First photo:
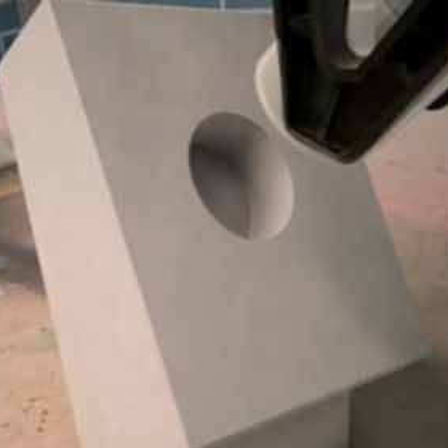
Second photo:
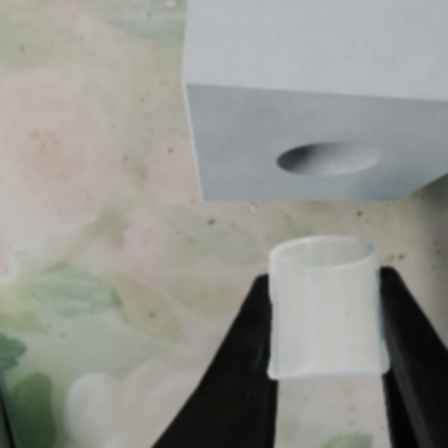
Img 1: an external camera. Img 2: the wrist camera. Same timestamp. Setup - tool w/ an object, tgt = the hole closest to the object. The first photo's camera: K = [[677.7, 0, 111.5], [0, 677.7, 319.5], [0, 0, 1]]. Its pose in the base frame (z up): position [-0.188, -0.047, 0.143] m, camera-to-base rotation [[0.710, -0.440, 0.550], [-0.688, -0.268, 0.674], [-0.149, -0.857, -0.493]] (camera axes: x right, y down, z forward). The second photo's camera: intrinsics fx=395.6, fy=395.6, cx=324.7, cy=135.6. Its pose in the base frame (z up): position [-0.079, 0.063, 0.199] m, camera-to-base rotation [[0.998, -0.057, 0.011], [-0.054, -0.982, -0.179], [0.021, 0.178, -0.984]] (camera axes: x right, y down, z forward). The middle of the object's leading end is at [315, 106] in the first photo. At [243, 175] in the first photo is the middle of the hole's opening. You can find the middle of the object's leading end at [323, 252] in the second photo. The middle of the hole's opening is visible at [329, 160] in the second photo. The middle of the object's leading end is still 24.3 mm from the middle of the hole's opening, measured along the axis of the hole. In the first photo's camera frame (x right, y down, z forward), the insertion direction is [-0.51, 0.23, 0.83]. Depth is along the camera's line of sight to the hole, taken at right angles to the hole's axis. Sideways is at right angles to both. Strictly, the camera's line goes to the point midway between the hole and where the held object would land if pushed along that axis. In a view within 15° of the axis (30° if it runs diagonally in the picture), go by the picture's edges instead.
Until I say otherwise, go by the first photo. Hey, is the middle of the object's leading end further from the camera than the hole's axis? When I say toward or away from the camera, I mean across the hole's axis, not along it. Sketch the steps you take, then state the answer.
The first photo: leading end at [315, 106], hole at [243, 175]
The second photo: leading end at [323, 252], hole at [329, 160]
Let g be the gap along the axis, d the offset away from the first photo's camera, and s the offset downward in the first photo
s ≈ -3.8 mm
In the first photo it looks 16.5 mm out along the axis: 0.75 g + 0.66 d + 0.01 s = 16.5
In the second photo it looks -2.8 mm across the axis (right is positive): 1.0 d + 0.04 s = -2.8
Solving: g = 24.4 mm, d = -2.6 mm
Final answer: No
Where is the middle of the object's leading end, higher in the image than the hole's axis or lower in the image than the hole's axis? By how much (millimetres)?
3.8 mm higher
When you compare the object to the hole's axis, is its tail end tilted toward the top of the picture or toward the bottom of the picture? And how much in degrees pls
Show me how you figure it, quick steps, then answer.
Leading end at [315, 106]
10 mm back along its center line: [355, 66]
If it were straight, that would be at [362, 76]
The difference has a component of 12.3 px toward the top of the picture
At about 6.15 px/mm, that's 12.3 / 6.15 = 2.0 mm
Its tail end leans asin(2.0 / 10) = 12° that way, so its leading end points toward the bottom of the picture
Final answer: 12 degrees up
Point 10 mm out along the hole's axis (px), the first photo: [277, 154]
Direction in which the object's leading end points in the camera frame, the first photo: [-0.39, 0.39, 0.83]
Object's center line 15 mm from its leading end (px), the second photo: [326, 321]
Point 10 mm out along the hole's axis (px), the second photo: [331, 197]
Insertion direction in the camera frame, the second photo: [-0.06, -0.93, 0.37]
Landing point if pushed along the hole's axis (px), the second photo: [318, 157]
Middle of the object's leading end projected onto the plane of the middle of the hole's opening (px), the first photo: [226, 163]
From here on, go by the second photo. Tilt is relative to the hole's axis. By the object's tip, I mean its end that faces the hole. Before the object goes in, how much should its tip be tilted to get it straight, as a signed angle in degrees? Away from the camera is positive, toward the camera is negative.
-12°
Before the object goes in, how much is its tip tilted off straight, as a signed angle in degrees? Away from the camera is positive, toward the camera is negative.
+12°
